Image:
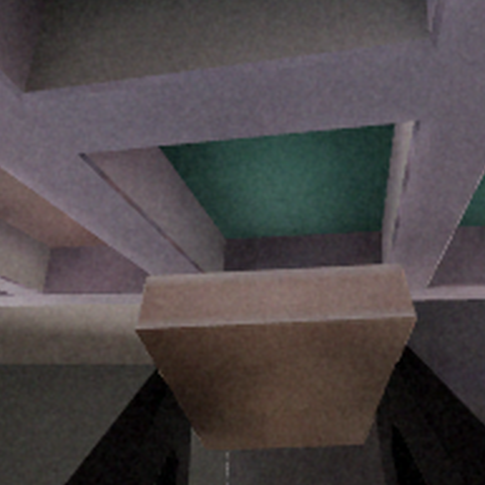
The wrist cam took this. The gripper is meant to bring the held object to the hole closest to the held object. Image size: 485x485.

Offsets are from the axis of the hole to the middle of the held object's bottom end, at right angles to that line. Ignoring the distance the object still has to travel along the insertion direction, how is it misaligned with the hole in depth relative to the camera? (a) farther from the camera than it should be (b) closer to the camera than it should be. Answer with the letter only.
a
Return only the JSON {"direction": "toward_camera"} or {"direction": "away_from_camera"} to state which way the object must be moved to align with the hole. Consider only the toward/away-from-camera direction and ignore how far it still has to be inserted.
{"direction": "toward_camera"}
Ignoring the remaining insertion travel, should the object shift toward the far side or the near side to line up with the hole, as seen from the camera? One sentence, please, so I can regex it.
It should shift toward the near side.
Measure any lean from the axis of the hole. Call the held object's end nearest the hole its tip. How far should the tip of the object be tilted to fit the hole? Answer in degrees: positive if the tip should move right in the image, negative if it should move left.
+3°
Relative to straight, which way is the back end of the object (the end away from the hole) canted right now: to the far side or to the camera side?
Camera side
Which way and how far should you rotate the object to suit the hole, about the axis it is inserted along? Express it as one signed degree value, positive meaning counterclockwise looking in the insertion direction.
+8°
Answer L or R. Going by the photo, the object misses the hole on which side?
R
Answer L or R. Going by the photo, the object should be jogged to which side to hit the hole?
L
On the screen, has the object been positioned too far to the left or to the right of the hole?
It has been positioned too far to the right.
